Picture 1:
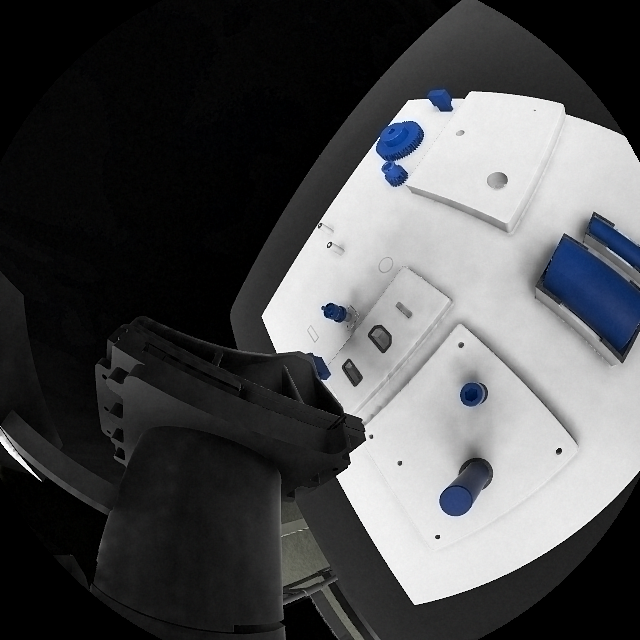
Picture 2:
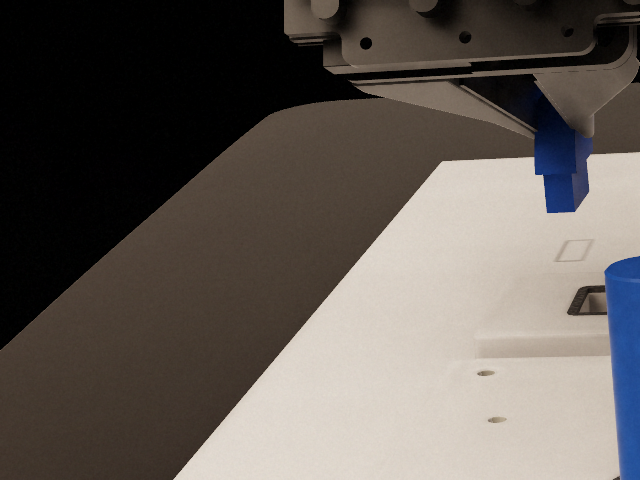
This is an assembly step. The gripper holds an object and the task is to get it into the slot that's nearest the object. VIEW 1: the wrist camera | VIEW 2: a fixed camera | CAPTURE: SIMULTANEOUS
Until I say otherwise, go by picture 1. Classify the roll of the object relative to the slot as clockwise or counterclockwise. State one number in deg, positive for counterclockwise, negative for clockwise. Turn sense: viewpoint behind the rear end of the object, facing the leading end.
-3

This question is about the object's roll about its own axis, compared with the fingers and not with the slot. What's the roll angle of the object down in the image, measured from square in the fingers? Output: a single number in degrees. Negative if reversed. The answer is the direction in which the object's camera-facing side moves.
1

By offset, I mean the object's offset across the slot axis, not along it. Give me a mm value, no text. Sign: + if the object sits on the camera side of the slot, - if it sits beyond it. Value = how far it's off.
-9.8

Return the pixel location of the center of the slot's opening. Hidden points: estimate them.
(351, 372)

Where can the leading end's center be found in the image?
(323, 368)

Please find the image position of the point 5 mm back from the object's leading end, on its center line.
(319, 367)

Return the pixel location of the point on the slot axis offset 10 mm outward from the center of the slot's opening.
(343, 371)

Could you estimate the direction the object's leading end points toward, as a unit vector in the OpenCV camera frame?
[0.73, 0.23, 0.64]

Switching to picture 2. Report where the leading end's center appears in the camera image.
(568, 202)

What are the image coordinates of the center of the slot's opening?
(597, 299)

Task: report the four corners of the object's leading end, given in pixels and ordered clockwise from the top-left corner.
(562, 192), (589, 191), (574, 212), (546, 213)

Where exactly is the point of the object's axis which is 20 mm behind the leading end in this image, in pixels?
(560, 119)

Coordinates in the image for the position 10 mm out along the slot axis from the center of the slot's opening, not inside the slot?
(594, 258)

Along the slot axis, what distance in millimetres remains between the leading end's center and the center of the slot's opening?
21.9 mm

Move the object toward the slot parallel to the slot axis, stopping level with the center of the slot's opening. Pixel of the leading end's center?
(575, 291)

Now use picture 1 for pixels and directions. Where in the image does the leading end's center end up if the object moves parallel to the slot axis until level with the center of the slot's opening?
(342, 371)
